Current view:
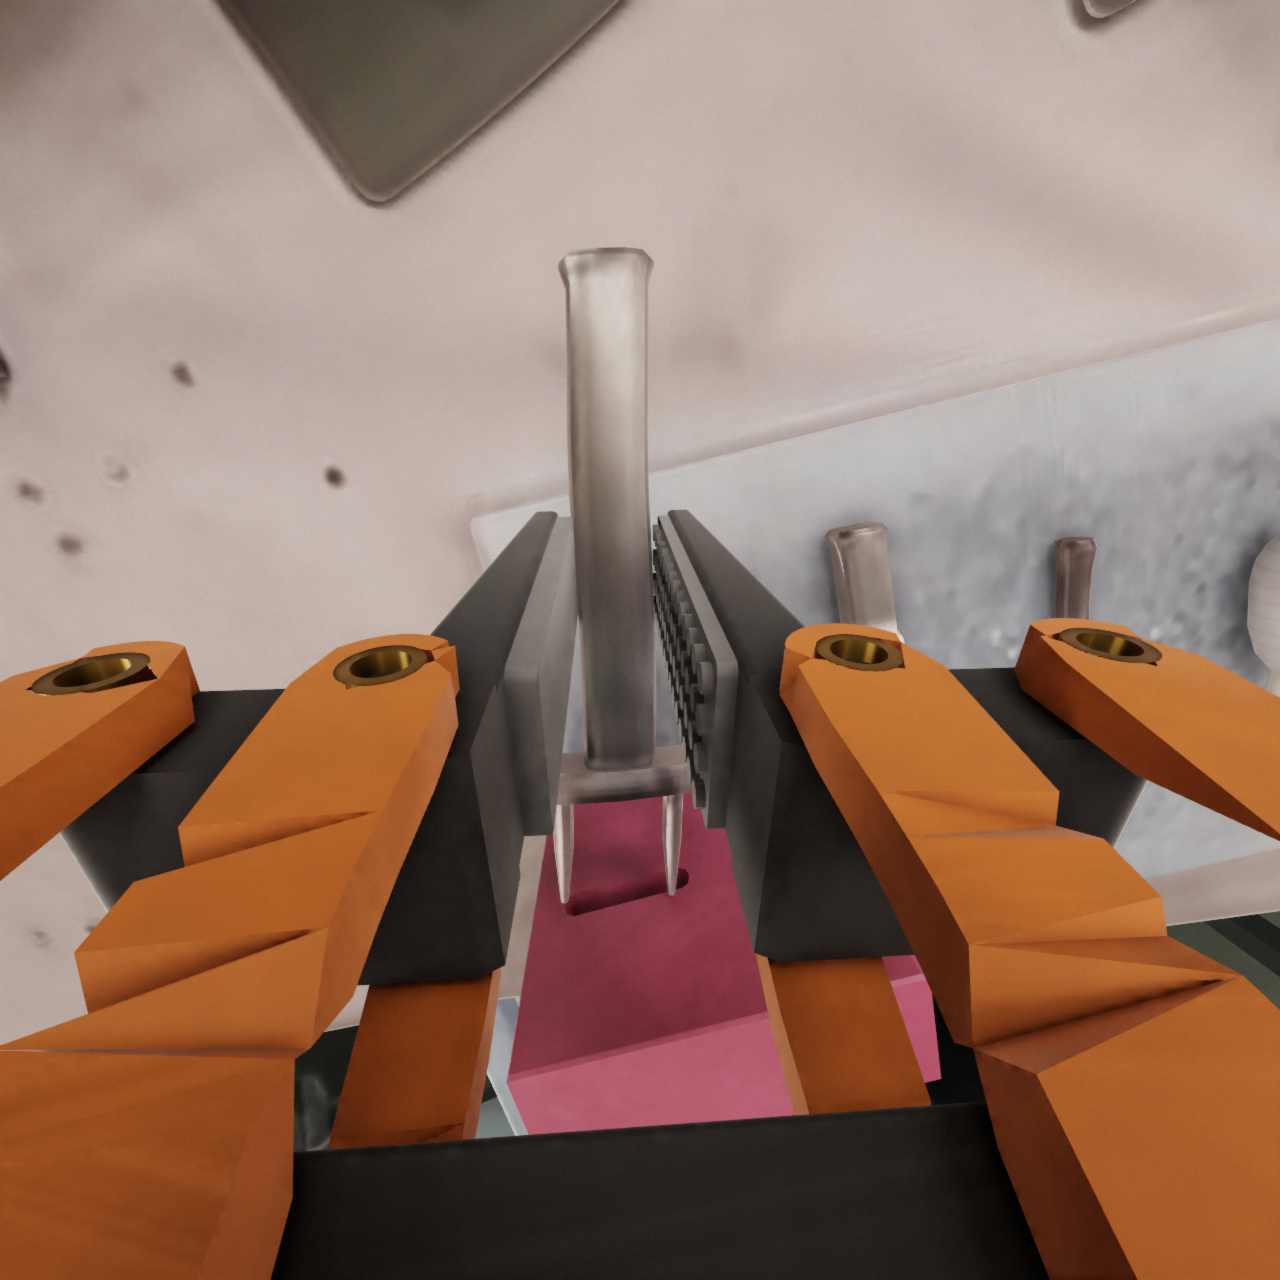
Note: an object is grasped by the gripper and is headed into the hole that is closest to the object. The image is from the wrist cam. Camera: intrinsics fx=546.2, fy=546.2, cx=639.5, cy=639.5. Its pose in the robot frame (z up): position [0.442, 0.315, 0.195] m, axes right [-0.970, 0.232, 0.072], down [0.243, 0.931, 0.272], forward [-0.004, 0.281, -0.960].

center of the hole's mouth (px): (626, 891)
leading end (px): (618, 897)
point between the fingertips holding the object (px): (614, 568)
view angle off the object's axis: 53.6°
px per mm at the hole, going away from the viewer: 2.9
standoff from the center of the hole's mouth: 3 mm
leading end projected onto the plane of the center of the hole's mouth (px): (621, 908)
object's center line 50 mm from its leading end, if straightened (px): (558, 700)
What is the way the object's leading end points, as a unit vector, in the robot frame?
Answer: [0.22, 0.97, 0.08]
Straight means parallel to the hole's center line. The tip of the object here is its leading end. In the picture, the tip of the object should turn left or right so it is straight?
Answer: right
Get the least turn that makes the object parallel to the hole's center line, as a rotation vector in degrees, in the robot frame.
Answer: [-5, 0, 13]
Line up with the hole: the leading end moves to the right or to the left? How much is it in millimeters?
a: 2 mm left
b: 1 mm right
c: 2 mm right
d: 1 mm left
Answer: c
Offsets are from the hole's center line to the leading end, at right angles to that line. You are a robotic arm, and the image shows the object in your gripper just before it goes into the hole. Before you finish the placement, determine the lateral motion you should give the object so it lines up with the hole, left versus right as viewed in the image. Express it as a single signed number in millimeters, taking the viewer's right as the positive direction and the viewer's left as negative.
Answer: +2 mm
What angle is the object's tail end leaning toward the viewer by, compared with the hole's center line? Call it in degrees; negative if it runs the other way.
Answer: -2.6
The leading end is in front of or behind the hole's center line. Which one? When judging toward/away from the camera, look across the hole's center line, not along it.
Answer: in front
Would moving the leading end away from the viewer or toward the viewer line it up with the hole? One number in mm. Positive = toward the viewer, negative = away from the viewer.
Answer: -5
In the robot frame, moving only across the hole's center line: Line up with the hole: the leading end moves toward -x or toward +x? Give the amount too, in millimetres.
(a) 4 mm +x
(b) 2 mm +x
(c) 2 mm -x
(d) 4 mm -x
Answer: c
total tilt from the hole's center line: 13.4°
